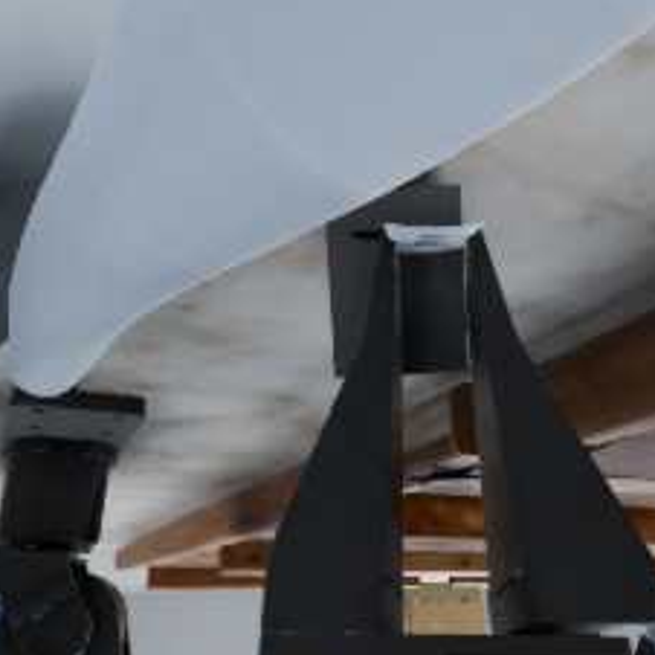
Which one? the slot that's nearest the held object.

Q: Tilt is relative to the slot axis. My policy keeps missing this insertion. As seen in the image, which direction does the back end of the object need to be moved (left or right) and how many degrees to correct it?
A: Right, 3 degrees

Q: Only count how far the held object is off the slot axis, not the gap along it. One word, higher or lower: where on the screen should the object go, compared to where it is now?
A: higher

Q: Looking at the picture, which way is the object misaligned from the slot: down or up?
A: Down

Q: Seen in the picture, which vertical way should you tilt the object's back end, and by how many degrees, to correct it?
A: Down, 9°

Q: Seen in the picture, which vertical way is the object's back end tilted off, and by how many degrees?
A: Up, 9°

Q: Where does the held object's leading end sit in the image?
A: [428, 250]

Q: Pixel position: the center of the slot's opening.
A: [388, 234]

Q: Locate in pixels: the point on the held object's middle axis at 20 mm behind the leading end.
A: [432, 239]

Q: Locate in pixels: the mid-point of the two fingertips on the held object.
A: [434, 241]

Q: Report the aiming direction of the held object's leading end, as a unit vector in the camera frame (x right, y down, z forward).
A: [0.08, 0.10, 0.99]

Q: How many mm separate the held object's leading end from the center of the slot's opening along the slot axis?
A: Unclear when looking along the axis: probably 0 to 4 mm. A side view would help.

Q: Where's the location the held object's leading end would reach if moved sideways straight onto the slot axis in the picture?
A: [389, 234]
